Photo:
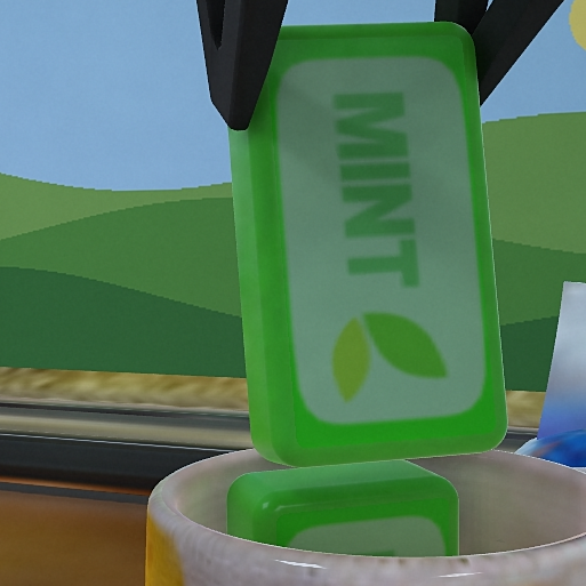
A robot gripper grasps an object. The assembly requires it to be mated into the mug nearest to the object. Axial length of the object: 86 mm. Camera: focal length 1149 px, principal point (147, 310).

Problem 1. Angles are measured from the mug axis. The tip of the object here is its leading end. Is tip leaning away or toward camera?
toward
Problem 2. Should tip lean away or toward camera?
away
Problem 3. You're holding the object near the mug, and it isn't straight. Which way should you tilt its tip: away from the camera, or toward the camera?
away
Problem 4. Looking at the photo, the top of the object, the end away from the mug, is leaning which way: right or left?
left
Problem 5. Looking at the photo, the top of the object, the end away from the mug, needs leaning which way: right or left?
right
